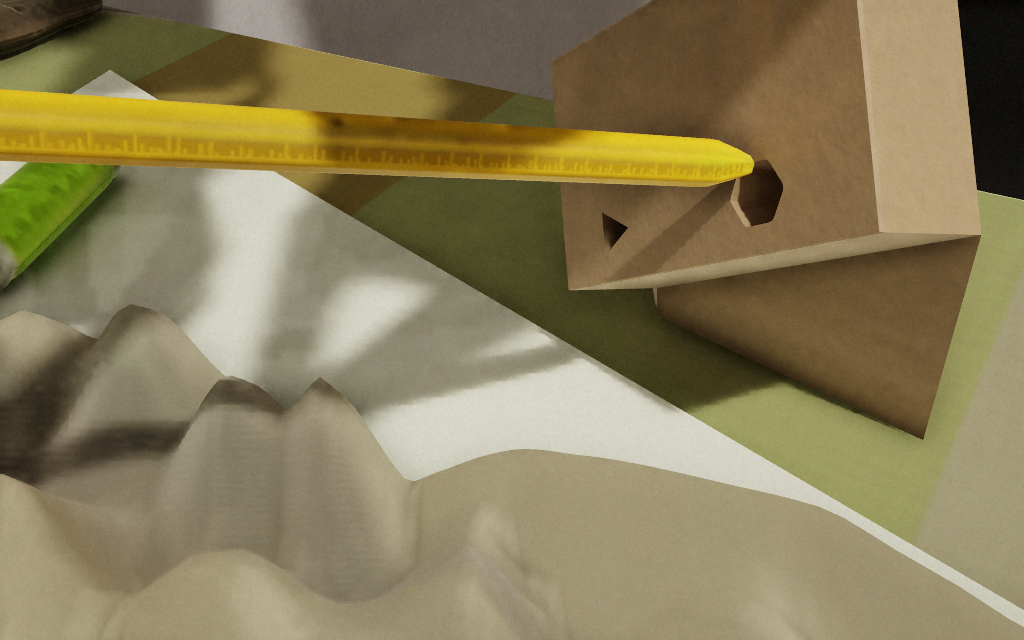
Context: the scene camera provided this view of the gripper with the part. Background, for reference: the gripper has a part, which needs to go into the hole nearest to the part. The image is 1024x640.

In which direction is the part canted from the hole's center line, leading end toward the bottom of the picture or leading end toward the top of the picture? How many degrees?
Up, 1°
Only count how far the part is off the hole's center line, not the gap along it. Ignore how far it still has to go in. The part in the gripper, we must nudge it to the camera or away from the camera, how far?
To the camera, 1.4 mm.
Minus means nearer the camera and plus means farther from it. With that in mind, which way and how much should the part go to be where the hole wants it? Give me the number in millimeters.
-1.4 mm
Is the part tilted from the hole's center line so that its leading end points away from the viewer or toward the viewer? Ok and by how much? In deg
Toward, 6°
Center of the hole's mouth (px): (755, 193)
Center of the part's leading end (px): (748, 165)
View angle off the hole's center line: 41°
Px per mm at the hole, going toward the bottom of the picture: 6.2
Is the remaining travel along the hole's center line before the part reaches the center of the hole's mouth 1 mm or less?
Yes
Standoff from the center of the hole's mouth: 0.9 mm
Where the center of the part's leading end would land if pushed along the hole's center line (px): (752, 165)
